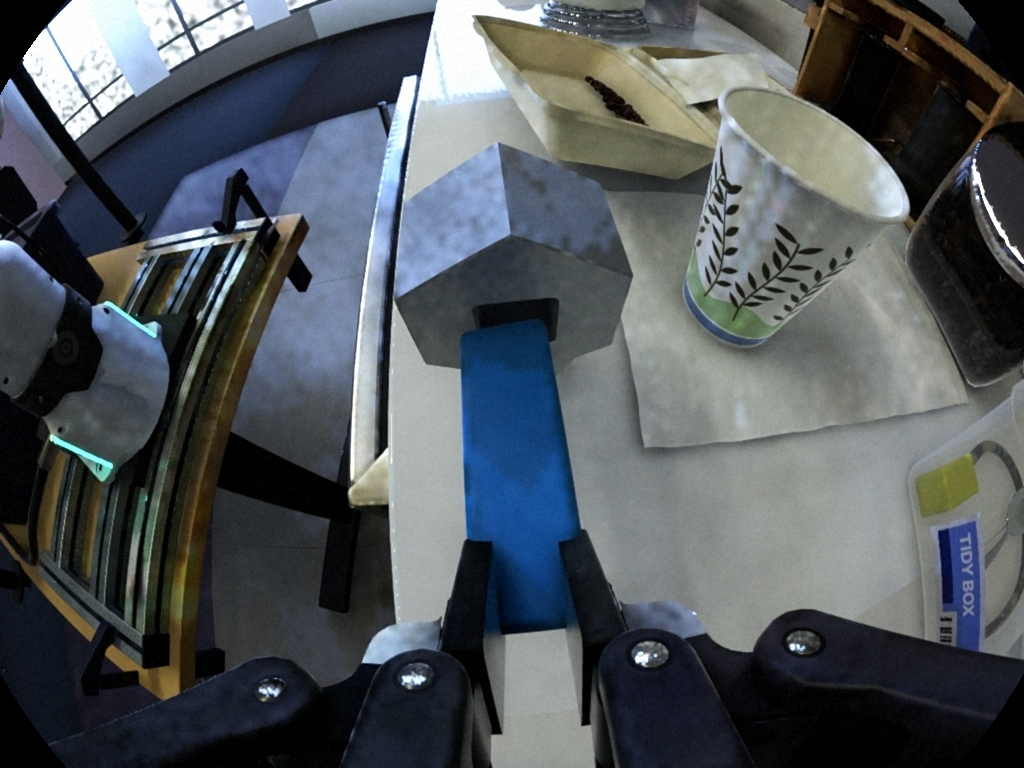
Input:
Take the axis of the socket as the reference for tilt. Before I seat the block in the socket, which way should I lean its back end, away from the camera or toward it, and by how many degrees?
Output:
Away from the camera, by 9.6 degrees.
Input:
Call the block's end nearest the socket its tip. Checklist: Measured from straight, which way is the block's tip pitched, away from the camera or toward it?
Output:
The tip is pitched 9.6° away from the camera.
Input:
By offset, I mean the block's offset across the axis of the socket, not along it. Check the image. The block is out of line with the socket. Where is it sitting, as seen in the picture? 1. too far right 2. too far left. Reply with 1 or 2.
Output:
2
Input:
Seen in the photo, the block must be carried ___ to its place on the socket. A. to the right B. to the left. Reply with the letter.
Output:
A
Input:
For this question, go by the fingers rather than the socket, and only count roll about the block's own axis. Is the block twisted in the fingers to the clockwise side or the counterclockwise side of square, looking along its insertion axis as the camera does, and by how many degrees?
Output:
the counterclockwise side, 5.4 degrees
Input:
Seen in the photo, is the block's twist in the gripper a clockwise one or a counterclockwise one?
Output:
It's a counterclockwise twist.
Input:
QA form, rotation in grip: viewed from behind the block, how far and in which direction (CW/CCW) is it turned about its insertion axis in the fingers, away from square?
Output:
5.4° CCW
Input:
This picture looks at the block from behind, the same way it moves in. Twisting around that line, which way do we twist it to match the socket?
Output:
Clockwise.
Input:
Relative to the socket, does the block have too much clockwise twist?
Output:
No.
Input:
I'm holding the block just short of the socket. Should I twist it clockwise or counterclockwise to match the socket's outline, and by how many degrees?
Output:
Clockwise, 5.3 degrees.
